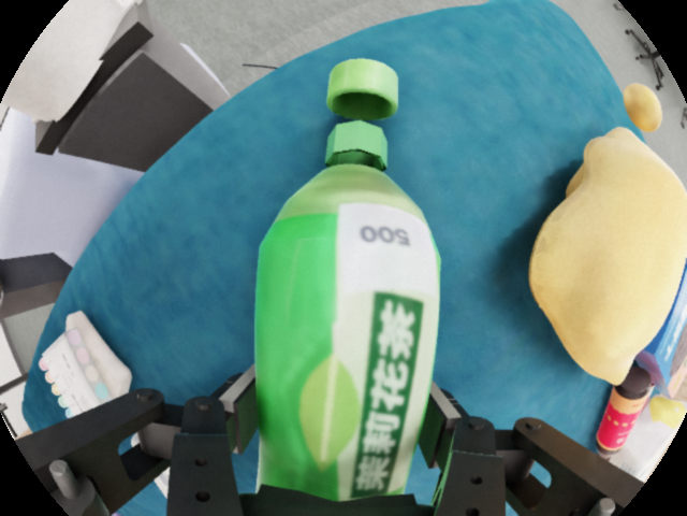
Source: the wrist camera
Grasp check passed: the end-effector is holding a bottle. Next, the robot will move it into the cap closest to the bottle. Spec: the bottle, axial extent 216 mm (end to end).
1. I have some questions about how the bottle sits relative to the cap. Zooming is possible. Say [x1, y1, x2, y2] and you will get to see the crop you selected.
[220, 60, 500, 340]
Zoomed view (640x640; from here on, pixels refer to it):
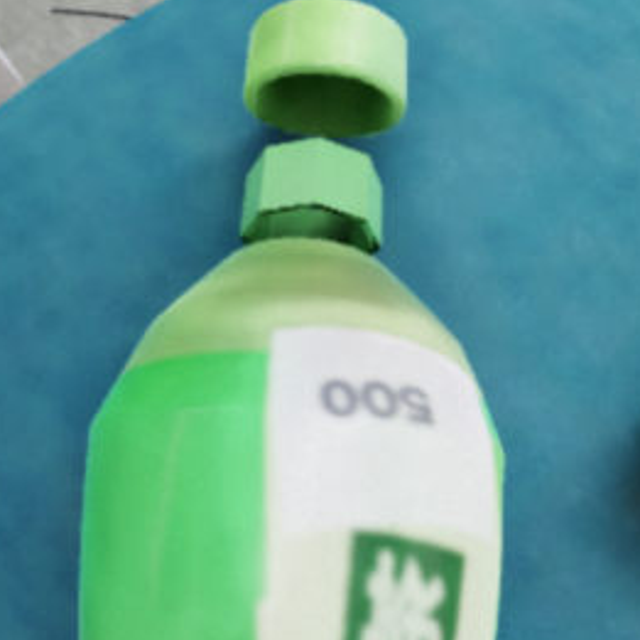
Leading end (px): (314,179)
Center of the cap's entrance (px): (324,107)
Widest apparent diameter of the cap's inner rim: 145 px
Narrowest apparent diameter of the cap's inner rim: 63 px
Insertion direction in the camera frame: [0.09, -0.99, -0.10]
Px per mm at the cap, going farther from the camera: 2.3
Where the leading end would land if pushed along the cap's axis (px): (319,119)
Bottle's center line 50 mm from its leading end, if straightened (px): (290,438)
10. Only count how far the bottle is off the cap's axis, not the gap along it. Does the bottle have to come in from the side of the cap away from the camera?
Yes
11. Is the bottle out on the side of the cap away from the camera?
Yes
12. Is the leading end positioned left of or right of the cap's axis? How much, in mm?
Left, 1 mm
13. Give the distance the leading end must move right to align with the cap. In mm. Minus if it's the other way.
1
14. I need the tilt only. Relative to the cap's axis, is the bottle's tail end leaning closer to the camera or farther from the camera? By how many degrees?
Closer, 15 deg
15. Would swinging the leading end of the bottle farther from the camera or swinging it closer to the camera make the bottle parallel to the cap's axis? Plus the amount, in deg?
Closer, 15 deg
